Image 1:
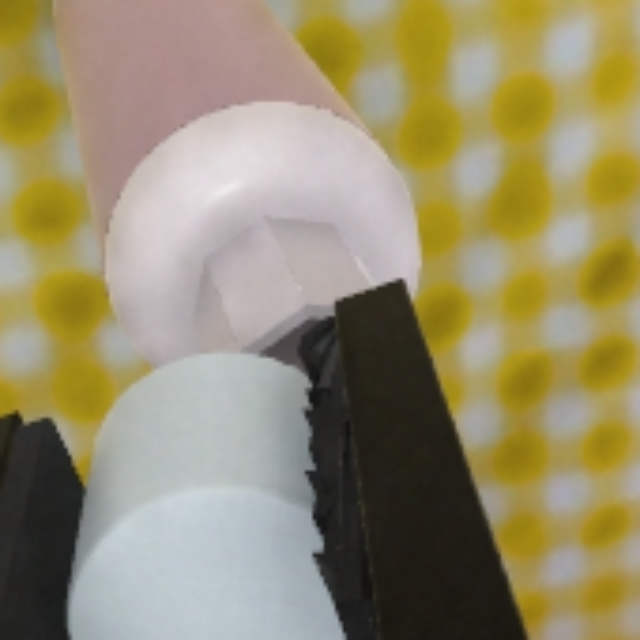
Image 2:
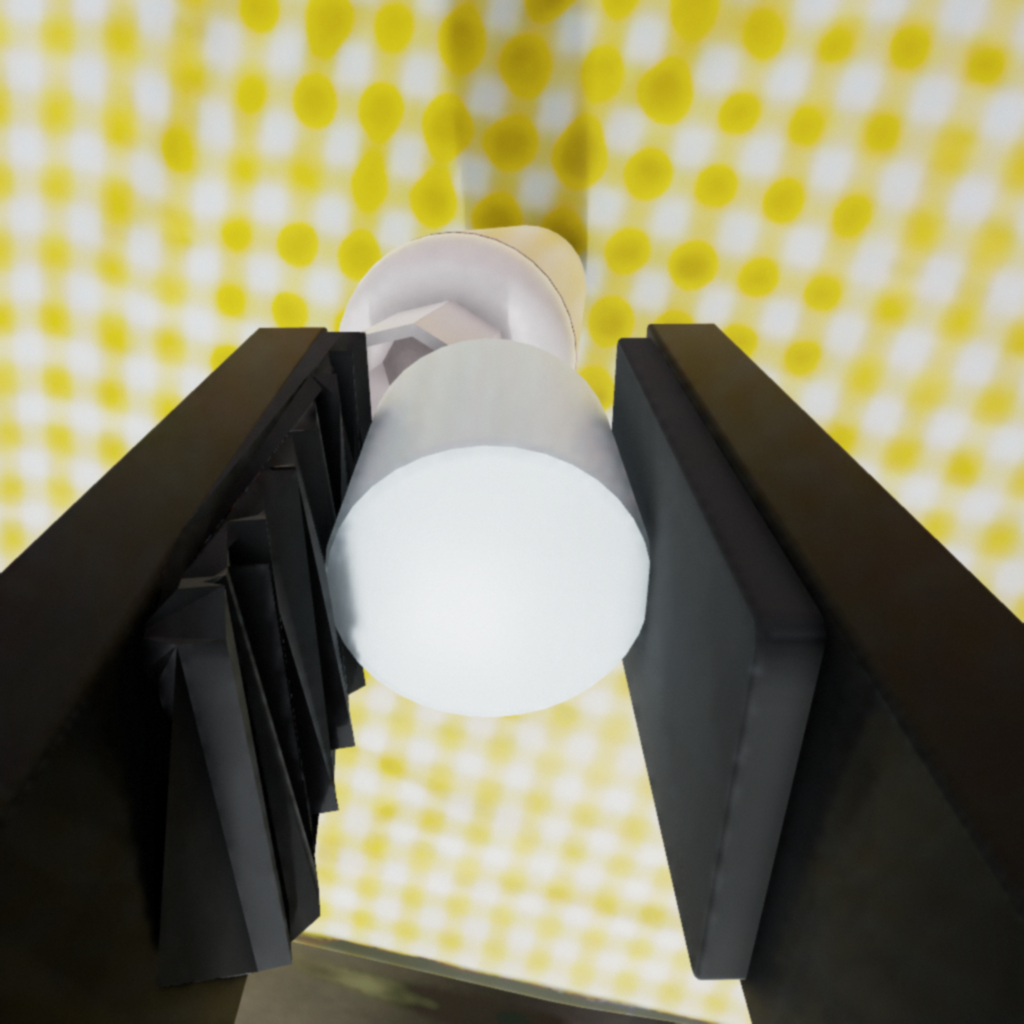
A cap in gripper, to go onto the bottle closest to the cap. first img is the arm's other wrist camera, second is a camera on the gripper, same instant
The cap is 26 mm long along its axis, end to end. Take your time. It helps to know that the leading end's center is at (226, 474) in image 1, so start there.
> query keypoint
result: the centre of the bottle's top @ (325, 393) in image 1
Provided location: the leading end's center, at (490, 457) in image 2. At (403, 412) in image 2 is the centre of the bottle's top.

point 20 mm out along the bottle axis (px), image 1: (374, 501)
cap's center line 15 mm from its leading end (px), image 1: (225, 557)
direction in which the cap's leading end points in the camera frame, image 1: [0.03, -0.47, 0.88]
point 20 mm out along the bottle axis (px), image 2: (352, 465)
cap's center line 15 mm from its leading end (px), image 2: (490, 526)
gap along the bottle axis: 9.9 mm
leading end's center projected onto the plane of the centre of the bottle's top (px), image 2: (502, 431)
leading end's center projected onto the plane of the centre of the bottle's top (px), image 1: (210, 422)
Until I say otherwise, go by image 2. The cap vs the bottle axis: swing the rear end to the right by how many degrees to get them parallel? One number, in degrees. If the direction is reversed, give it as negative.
-8
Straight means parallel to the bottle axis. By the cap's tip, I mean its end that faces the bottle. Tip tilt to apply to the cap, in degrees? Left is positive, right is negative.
-8°
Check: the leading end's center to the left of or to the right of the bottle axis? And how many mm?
right, 11.8 mm
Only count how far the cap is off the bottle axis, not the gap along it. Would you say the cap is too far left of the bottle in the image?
No
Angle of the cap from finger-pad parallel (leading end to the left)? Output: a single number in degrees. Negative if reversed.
0
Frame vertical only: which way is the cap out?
Toward the bottom
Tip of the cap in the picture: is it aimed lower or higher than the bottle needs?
higher
